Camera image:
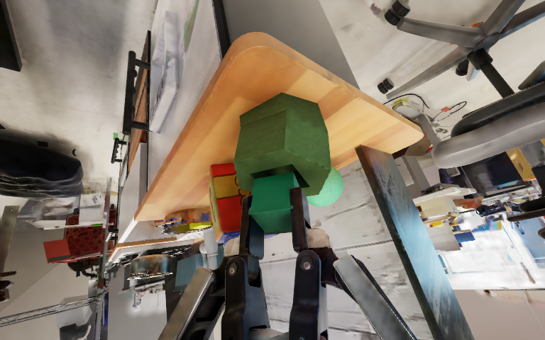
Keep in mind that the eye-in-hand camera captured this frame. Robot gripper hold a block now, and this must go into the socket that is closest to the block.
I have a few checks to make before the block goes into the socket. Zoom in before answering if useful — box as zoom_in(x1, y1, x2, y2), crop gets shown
zoom_in(190, 140, 310, 260)
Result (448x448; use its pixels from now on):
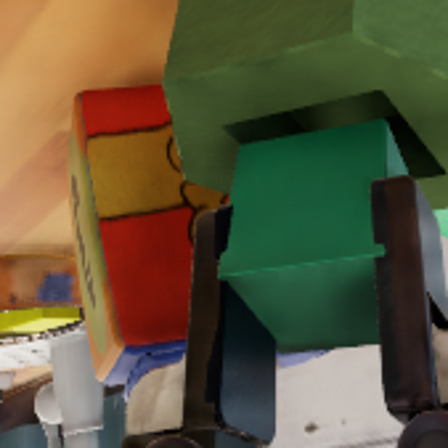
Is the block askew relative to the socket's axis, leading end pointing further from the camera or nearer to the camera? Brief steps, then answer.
If it were straight, the block would be seen about 63° from end-on
It's seen about 52° from end-on
Its rear end leans 63 - 52 = 11° nearer to the camera, so its leading end points further from the camera
=> further
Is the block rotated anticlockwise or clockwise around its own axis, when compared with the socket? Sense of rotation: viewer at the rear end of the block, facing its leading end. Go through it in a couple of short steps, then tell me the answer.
Across its leading end, its midline runs from (266, 189) to (405, 165)
Matched to the socket, that would run from (270, 194) to (402, 159)
So it's rolled about 8° clockwise
=> clockwise
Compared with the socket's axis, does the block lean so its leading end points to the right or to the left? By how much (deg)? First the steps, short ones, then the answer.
Leading end at (334, 177)
20 mm back along its center line: (329, 264)
If it were straight, that would be at (328, 273)
The difference has a component of 0.6 px to the right
At about 5.46 px/mm, that's 0.6 / 5.46 = 0.1 mm
Its rear end leans asin(0.1 / 20) = 0° that way
=> 0°
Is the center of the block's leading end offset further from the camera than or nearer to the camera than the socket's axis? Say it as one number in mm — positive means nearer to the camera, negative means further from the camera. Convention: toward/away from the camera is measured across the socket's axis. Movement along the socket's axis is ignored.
0.6
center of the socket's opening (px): (337, 151)
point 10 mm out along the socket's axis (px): (335, 195)
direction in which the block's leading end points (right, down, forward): [0.07, -0.73, 0.68]
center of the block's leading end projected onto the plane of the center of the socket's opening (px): (335, 149)
